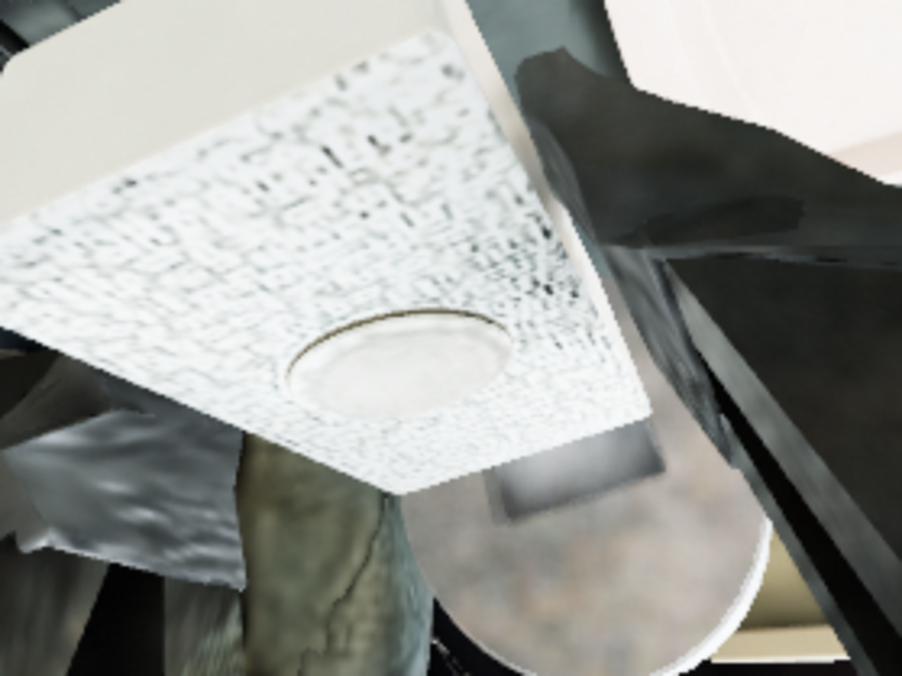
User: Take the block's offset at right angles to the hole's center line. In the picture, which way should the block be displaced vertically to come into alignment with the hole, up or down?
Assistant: Up

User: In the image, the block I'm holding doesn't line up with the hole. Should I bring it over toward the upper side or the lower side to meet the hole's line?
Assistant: upper

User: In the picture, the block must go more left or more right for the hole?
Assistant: More left

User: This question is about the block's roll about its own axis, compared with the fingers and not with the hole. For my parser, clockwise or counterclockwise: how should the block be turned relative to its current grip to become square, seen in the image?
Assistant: counterclockwise
